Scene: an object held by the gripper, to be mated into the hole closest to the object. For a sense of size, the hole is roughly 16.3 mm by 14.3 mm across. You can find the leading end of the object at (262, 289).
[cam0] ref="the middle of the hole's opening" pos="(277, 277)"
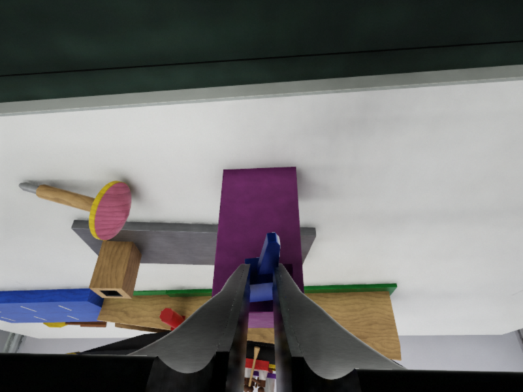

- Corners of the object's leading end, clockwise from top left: (247, 278), (274, 276), (277, 299), (249, 302)
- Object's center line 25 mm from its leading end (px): (261, 271)
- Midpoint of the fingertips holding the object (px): (262, 256)
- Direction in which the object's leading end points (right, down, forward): [0.02, 0.55, 0.83]
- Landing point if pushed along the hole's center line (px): (262, 289)
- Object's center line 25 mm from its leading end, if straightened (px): (258, 272)
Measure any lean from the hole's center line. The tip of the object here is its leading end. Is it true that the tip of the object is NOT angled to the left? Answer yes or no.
no
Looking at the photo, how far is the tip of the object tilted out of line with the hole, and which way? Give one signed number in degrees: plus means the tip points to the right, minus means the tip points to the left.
-4°
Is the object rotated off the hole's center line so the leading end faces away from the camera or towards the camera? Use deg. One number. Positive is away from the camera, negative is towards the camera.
0
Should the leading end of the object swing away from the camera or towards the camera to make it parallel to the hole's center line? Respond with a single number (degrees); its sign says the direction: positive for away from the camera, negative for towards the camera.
0
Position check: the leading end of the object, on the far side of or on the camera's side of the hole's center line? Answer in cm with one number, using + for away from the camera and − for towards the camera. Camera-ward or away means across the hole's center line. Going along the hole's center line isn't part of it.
-0.47
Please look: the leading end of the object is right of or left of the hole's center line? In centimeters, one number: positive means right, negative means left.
-0.84
